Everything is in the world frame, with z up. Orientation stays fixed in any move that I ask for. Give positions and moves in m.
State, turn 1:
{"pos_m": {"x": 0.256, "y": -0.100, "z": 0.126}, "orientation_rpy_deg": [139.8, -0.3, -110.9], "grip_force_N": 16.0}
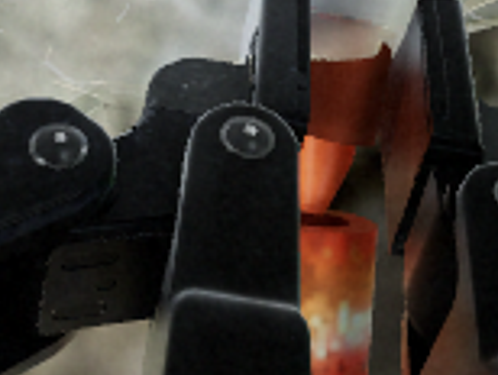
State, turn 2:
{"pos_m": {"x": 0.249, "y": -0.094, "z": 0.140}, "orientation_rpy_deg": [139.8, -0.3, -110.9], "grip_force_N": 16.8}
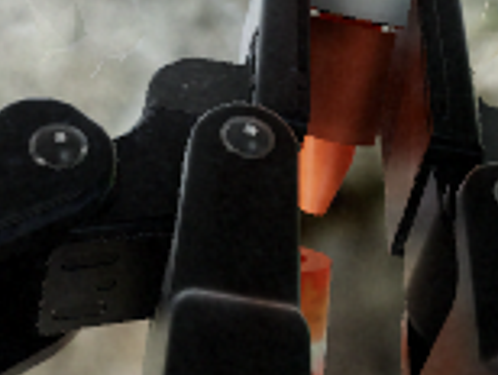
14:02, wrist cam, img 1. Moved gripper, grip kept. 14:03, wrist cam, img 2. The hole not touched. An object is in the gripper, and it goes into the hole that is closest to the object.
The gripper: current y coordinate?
-0.094
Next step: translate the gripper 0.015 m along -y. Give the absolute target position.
{"x": 0.249, "y": -0.109, "z": 0.140}
